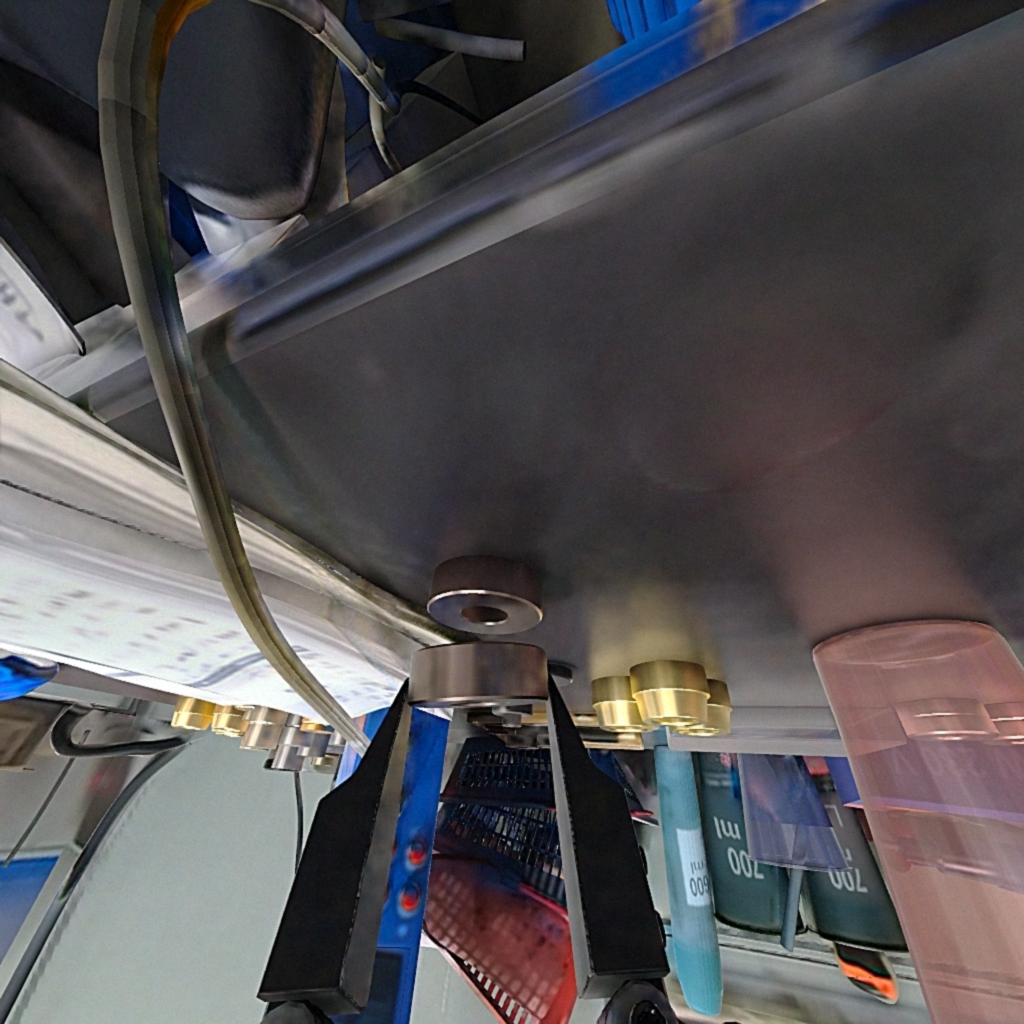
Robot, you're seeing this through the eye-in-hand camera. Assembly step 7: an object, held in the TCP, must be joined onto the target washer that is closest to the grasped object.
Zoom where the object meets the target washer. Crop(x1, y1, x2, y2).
crop(390, 530, 610, 750)
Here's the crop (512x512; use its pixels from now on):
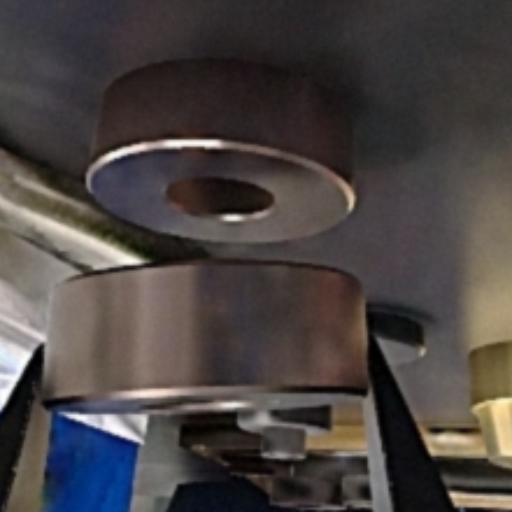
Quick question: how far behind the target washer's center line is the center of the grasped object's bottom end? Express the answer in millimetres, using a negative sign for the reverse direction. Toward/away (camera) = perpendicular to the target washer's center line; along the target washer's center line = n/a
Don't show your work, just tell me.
-11.0
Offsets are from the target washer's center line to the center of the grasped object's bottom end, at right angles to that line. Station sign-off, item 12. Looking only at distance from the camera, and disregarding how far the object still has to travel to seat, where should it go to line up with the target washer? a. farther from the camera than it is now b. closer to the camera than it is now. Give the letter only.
a
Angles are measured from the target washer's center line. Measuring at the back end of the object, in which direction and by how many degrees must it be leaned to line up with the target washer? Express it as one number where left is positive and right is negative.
+6°
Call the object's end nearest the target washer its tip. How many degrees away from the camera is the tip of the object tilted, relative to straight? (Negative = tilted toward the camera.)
-6°
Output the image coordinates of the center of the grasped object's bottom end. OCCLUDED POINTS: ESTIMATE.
(208, 288)
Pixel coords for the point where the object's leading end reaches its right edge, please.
(361, 284)
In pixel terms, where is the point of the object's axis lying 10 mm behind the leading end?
(208, 373)
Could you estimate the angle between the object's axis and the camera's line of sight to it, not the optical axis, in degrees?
81
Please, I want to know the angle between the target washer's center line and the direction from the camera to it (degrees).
70
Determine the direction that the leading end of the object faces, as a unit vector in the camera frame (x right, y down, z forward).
[-0.04, -0.88, 0.48]
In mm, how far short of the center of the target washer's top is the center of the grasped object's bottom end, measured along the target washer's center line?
15.8 mm
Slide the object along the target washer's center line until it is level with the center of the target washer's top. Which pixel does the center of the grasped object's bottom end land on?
(220, 171)
